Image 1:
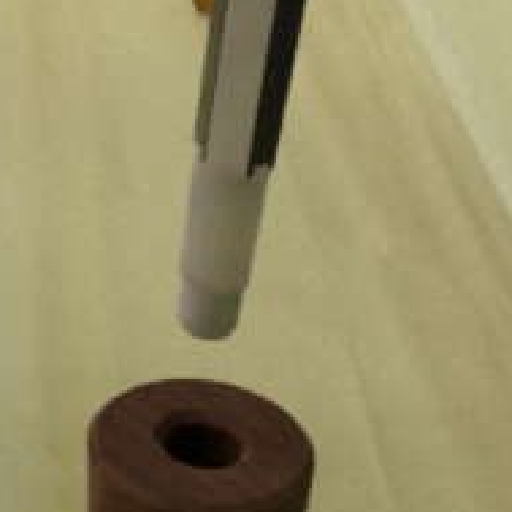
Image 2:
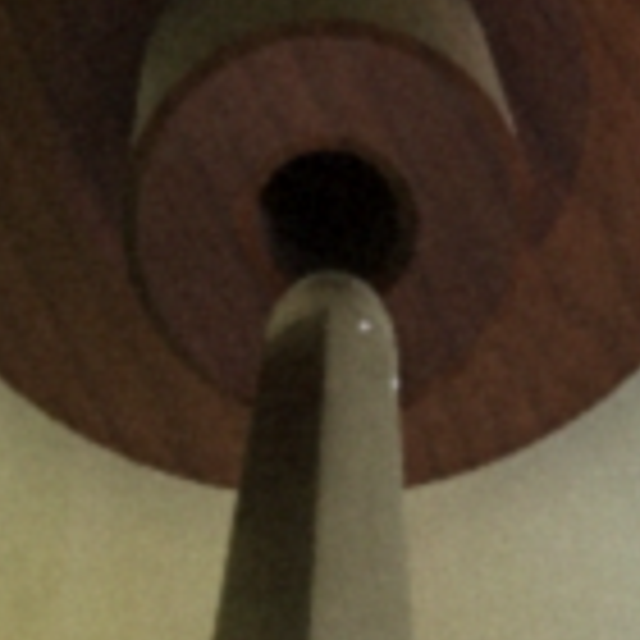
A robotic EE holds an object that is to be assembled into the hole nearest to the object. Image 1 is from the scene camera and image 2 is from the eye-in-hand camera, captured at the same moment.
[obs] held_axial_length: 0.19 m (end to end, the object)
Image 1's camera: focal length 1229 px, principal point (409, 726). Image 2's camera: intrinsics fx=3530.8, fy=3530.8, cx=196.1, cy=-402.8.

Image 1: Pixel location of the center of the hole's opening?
(203, 438)
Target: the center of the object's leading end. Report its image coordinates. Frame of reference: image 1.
(205, 324)
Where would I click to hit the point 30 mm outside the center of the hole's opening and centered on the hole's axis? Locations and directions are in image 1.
(225, 180)
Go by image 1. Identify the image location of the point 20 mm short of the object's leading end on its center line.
(233, 153)
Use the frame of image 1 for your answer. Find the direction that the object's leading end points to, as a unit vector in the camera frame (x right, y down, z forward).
[-0.26, 0.57, 0.78]
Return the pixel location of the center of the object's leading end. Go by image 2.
(330, 325)
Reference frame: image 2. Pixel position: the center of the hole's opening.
(327, 225)
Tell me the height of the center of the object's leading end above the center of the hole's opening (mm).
12.7
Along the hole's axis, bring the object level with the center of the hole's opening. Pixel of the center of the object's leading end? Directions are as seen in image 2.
(326, 268)
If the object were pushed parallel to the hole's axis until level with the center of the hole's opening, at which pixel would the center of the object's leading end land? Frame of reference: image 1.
(197, 423)
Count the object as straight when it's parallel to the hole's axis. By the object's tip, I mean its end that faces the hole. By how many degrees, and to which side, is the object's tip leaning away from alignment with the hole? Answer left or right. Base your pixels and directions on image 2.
1.6 degrees, right
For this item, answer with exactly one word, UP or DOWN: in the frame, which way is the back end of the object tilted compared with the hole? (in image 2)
UP
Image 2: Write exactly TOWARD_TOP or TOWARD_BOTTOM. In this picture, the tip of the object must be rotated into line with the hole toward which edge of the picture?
TOWARD_TOP
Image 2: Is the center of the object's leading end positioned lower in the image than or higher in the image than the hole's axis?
Lower
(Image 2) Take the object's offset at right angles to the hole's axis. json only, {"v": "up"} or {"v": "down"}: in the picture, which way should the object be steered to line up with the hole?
{"v": "up"}
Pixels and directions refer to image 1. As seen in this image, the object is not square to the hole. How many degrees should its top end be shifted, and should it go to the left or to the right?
3.9 degrees, to the left
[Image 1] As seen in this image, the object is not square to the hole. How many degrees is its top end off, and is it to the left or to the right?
3.9 degrees, to the right
